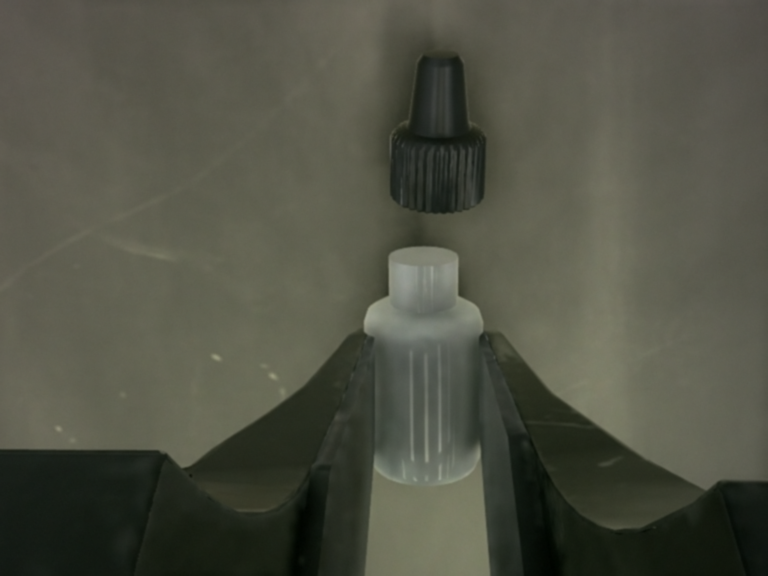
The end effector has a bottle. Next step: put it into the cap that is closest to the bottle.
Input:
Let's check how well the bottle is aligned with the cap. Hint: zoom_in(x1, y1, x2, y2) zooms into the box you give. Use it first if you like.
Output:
zoom_in(250, 90, 680, 520)
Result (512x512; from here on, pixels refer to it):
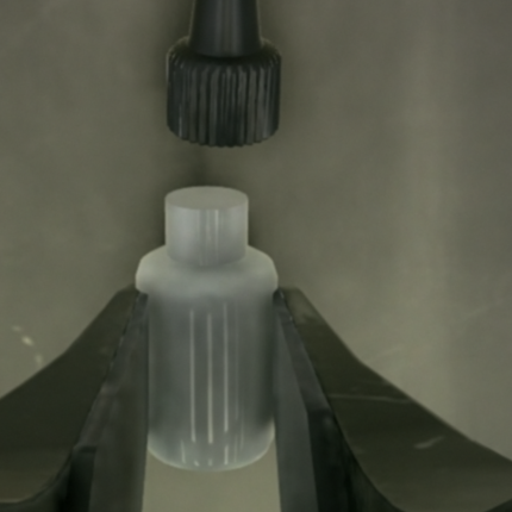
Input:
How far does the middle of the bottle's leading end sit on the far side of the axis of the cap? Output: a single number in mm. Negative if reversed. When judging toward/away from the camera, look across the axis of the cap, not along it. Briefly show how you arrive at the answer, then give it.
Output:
Leading end at [206, 197], cap at [222, 126]
Gap along the axis ≈ 10.0 mm
Pushed straight in, it lands at [207, 134]
Its miss has a component of 8.8 px toward the camera
Scale that way ≈ 2.99 px/mm
Offset = 8.8 / 2.99 = 2.9 mm
So: -2.9
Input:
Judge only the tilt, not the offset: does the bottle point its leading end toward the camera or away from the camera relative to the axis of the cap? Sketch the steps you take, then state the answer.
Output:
Leading end at [206, 197]
30 mm back along its center line: [206, 385]
If it were straight, that would be at [202, 363]
The difference has a component of 24.8 px toward the camera
At about 4.04 px/mm, that's 24.8 / 4.04 = 6.1 mm
Its tail end leans asin(6.1 / 30) = 12° that way, so its leading end points away from the camera
So: away
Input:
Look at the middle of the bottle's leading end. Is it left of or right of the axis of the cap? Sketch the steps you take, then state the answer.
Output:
Leading end at [206, 197], cap at [222, 126]
Gap along the axis ≈ 10.0 mm
Pushed straight in, it lands at [207, 134]
Its miss has a component of 14.2 px left
Scale that way ≈ 7.17 px/mm
Offset = 14.2 / 7.17 = 2.0 mm
So: left
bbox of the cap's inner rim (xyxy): [177, 108, 267, 145]
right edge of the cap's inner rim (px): [268, 127]
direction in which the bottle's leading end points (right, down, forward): [-0.01, -0.95, -0.32]
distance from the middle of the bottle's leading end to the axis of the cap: 3.5 mm
